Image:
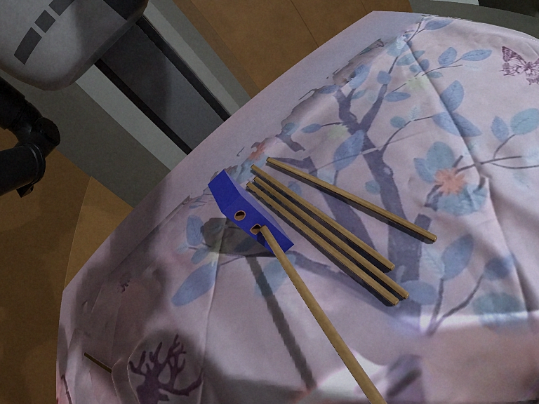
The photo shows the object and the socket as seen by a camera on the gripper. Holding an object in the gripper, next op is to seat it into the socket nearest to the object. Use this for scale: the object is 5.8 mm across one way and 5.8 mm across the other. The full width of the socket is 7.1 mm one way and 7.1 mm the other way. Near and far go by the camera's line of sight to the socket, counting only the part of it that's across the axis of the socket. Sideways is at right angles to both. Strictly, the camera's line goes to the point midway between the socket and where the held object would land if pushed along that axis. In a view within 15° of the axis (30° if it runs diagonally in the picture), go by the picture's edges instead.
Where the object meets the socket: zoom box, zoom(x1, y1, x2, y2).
zoom(210, 180, 310, 280)
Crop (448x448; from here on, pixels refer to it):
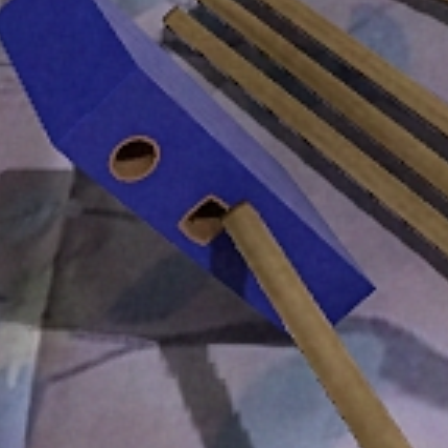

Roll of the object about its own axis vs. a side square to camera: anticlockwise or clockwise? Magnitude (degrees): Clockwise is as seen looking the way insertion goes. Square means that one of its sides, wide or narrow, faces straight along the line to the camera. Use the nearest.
Hard to tell from this view: somewhere between 20 deg clockwise and 10 deg anticlockwise. I'd look again from closer, or from another side.

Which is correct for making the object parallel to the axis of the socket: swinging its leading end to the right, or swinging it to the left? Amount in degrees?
1 deg left

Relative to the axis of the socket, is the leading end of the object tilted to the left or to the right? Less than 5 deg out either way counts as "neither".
neither

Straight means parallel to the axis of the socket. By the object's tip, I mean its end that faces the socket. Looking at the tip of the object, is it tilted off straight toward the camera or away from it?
Away

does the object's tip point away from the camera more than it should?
yes

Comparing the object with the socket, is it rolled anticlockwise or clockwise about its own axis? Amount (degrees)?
Can't tell exactly from this view: probably between 25 deg clockwise and 5 deg anticlockwise. I'd look again from closer, or from another side.
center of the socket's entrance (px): [207, 220]
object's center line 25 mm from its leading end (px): [294, 303]
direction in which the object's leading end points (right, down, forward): [-0.36, -0.47, 0.81]
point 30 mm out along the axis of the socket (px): [281, 334]
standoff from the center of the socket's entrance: 2.6 mm
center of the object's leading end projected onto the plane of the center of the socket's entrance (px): [232, 206]
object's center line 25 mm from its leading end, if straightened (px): [302, 308]
